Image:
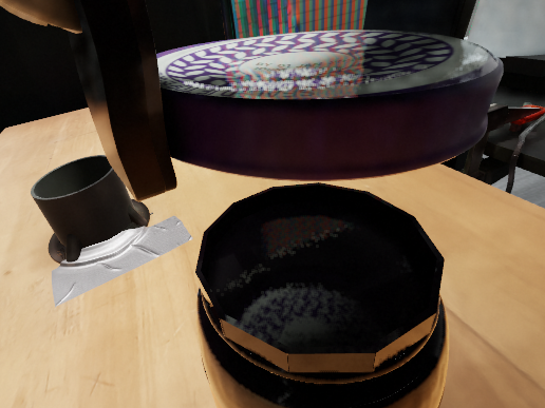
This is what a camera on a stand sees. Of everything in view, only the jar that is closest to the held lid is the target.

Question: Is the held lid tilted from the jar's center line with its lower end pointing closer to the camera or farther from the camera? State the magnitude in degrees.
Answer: 1° closer

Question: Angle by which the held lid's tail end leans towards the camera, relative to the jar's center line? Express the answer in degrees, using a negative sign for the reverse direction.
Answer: -1

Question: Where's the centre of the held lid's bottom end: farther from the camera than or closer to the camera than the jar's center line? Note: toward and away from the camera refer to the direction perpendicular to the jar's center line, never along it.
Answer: Farther

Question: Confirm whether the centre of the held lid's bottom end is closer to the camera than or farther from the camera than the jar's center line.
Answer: Farther

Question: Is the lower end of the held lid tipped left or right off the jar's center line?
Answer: Left

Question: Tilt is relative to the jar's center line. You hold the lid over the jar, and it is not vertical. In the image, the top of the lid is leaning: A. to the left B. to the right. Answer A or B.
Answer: B

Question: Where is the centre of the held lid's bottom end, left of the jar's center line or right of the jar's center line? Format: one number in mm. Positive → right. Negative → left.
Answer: -2

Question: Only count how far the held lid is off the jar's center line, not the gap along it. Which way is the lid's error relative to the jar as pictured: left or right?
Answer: Left

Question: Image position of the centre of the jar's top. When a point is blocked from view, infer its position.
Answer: (307, 243)

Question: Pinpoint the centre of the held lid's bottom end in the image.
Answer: (292, 103)

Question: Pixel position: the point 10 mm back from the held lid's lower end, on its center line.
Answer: (295, 54)

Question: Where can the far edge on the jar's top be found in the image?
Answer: (304, 182)

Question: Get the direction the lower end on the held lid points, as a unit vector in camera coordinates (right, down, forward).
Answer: [0.06, 0.85, 0.53]

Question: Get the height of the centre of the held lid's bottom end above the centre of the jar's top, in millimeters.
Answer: 36

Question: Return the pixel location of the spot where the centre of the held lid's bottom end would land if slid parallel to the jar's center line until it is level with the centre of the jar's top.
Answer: (298, 230)
